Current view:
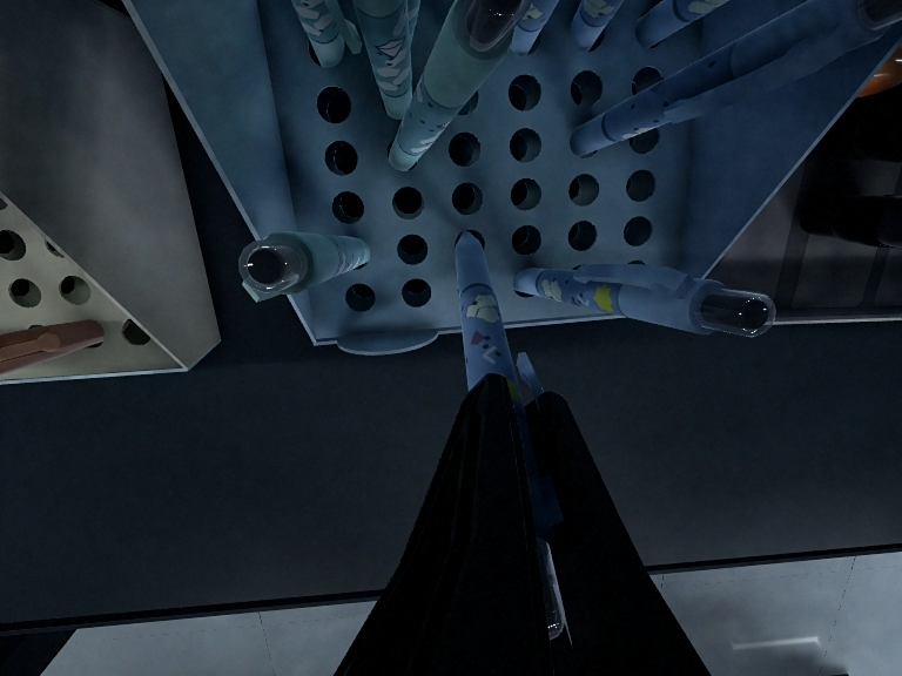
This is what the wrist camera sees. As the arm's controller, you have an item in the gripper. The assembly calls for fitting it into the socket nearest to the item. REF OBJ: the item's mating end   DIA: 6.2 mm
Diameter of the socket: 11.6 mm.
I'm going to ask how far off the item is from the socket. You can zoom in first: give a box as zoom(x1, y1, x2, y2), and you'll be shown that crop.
zoom(390, 200, 510, 320)
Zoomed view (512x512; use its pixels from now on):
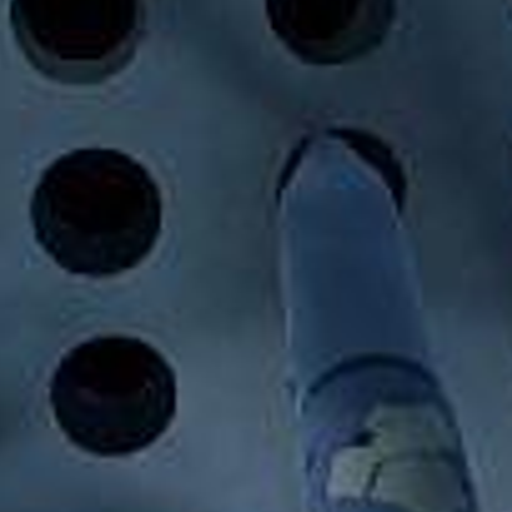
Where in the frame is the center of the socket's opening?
(342, 193)
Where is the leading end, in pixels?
(324, 144)
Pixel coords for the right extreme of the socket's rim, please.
(407, 192)
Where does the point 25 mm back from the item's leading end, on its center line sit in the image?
(346, 264)
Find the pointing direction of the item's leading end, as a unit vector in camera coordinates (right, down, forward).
[-0.04, -0.56, 0.83]
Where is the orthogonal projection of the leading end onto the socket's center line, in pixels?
(343, 194)
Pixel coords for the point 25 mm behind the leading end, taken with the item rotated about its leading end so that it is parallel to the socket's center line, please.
(354, 185)
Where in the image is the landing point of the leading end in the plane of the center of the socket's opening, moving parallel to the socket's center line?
(323, 143)
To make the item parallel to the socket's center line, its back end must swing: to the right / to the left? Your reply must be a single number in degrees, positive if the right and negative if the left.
1
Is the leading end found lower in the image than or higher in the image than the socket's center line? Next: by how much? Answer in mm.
4.5 mm higher
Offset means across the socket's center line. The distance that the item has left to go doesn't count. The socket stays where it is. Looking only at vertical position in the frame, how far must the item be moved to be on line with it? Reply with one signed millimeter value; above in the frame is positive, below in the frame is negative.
-4.5 mm
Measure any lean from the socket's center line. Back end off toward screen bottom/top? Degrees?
Toward screen bottom, 15°
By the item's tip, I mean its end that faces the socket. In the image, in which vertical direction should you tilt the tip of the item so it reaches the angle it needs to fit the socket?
Down
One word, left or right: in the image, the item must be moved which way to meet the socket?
right
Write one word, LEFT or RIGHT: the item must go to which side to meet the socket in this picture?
RIGHT
